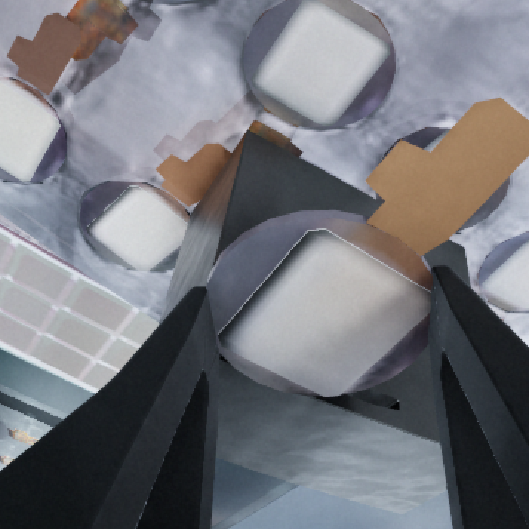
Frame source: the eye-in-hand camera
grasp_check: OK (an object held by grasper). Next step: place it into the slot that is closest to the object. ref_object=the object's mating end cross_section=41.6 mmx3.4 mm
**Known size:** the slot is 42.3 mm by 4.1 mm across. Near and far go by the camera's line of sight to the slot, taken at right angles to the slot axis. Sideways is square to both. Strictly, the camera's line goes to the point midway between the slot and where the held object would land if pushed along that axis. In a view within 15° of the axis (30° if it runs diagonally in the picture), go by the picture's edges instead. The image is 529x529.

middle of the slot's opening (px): x=323, y=377
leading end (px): x=261, y=379
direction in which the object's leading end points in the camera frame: [-0.58, 0.70, 0.41]
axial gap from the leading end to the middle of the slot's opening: 7 mm
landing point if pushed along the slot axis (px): x=245, y=394
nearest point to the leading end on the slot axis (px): x=339, y=363
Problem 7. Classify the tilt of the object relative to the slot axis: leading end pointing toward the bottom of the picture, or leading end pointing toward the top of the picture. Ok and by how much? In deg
down, 3°
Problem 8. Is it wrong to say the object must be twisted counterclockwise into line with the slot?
No
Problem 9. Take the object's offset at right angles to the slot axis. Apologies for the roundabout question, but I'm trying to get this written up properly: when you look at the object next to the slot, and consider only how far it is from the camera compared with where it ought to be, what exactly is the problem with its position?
It's too close to the camera
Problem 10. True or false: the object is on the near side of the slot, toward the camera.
True
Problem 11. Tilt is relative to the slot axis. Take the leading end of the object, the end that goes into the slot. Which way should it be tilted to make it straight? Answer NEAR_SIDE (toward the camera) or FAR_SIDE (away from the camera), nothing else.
FAR_SIDE
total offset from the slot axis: 21 mm
